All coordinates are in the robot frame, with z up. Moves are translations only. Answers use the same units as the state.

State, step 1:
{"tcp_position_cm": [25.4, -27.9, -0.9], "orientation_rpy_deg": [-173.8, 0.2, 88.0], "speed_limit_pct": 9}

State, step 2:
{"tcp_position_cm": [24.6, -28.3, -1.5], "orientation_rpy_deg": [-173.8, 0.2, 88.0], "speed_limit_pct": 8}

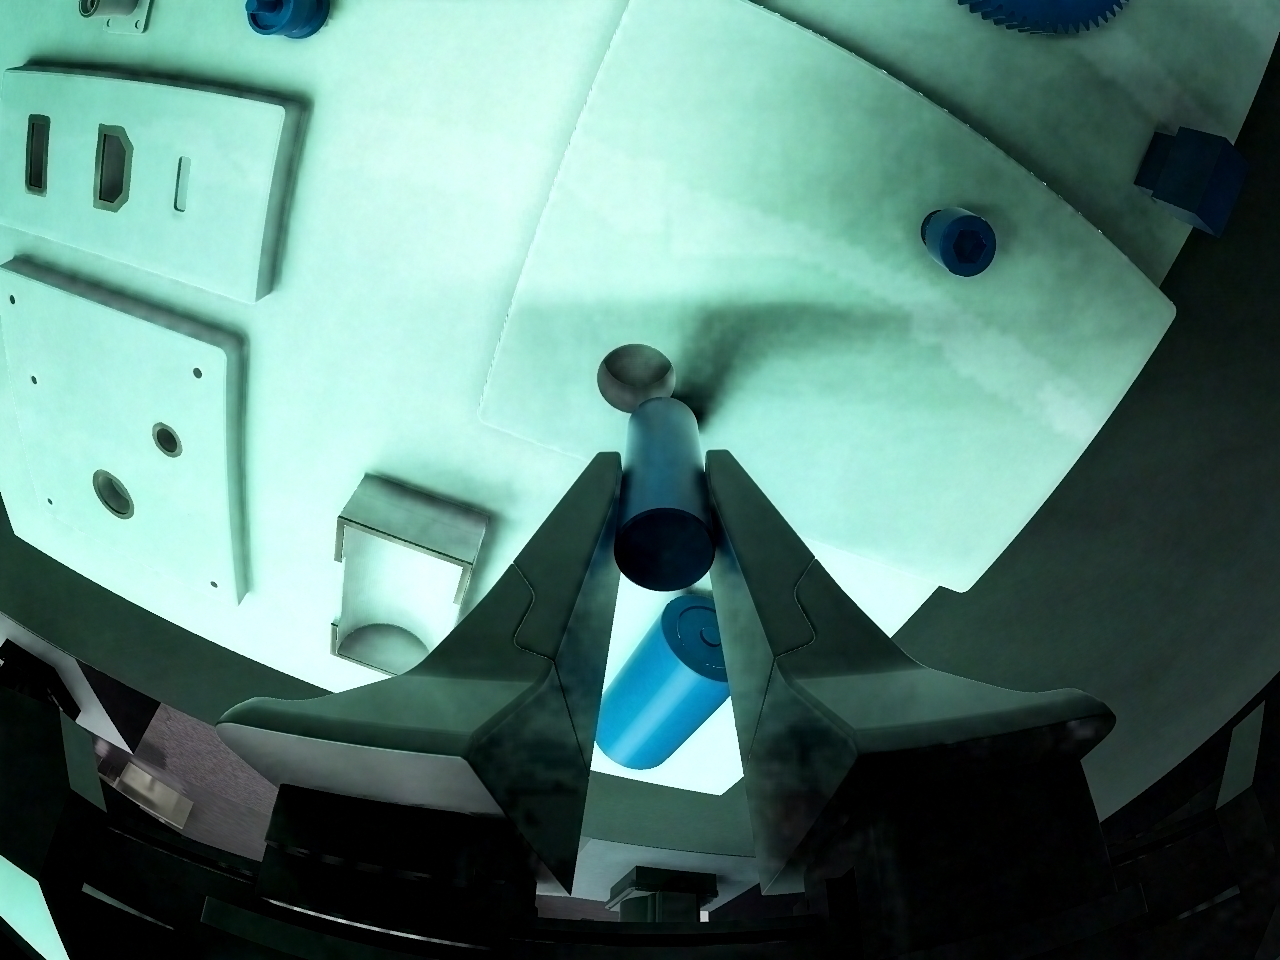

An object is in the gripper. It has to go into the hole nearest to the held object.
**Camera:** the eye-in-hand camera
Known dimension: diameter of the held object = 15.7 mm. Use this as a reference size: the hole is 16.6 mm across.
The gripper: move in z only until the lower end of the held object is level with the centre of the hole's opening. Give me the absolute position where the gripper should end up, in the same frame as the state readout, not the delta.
[24.6, -28.3, -1.7]
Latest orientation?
[-173.8, 0.2, 88.0]
